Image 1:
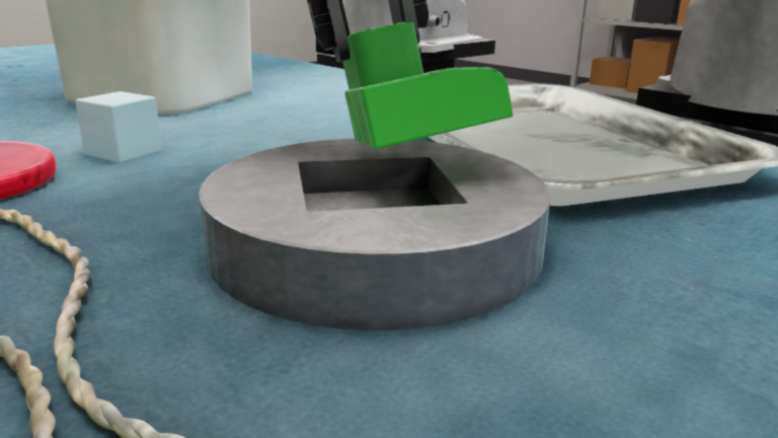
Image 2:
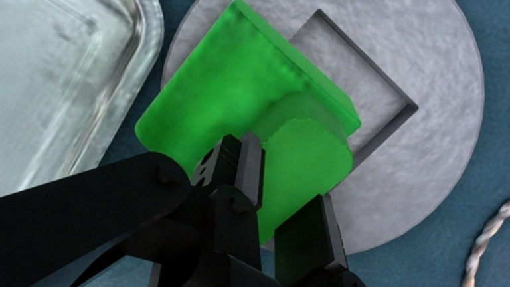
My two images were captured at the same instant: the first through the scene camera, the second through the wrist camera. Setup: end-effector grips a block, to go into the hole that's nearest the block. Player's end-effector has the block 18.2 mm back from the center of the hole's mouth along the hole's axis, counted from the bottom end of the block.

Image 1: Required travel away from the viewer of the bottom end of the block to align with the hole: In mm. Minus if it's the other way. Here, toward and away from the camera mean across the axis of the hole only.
-24.2
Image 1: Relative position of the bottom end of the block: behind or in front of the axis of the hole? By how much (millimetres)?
Behind, 24.2 mm
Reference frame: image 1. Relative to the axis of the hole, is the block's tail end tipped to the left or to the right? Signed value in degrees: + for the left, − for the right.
13
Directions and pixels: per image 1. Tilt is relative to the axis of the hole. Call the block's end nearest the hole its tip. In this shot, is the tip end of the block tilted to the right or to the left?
It's tilted to the right.
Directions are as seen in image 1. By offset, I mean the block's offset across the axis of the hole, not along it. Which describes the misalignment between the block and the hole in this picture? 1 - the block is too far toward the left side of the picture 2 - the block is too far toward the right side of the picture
2
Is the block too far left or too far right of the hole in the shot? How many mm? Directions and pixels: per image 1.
Right, 23.7 mm
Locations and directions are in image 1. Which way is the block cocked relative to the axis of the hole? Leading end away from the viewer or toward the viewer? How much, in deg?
Toward, 9°
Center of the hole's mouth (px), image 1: [375, 180]
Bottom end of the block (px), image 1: [427, 130]
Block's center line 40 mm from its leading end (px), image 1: [410, 45]
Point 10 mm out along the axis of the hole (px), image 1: [375, 159]
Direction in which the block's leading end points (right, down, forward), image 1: [0.21, 0.95, 0.21]
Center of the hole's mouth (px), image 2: [317, 112]
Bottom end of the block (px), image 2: [245, 104]
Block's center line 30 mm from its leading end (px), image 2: [239, 136]
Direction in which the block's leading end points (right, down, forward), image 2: [0.05, -0.48, 0.87]
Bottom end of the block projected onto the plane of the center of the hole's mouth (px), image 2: [248, 100]
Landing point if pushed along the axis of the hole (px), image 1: [426, 166]
